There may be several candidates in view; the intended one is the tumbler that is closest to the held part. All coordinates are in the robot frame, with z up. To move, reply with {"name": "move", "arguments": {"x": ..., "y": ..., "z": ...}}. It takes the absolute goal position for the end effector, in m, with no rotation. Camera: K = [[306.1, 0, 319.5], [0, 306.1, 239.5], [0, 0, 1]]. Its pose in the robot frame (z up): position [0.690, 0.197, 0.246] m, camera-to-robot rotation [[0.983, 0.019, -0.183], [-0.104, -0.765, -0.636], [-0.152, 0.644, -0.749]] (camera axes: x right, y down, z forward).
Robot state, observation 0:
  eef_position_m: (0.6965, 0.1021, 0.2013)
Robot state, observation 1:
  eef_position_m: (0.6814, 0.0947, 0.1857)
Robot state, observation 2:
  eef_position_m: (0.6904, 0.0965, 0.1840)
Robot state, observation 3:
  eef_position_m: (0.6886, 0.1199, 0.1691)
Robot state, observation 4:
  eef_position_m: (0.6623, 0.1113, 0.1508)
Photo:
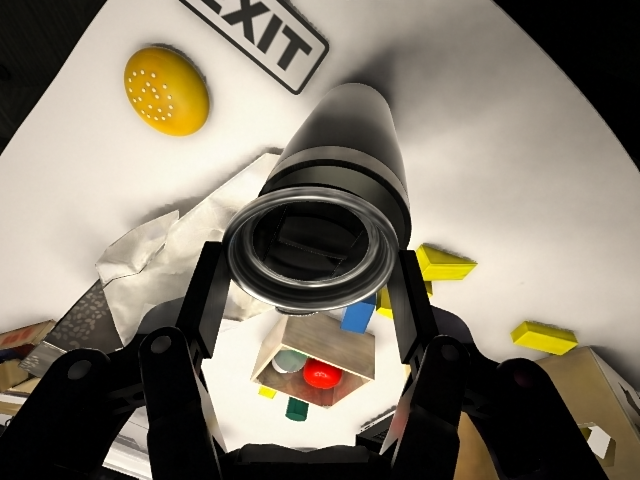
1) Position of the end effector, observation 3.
(0.6886, 0.1199, 0.1691)
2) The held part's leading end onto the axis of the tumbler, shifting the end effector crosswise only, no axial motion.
{"name": "move", "arguments": {"x": 0.6692, "y": 0.1100, "z": 0.1508}}
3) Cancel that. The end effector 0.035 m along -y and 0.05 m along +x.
{"name": "move", "arguments": {"x": 0.7123, "y": 0.0763, "z": 0.1508}}
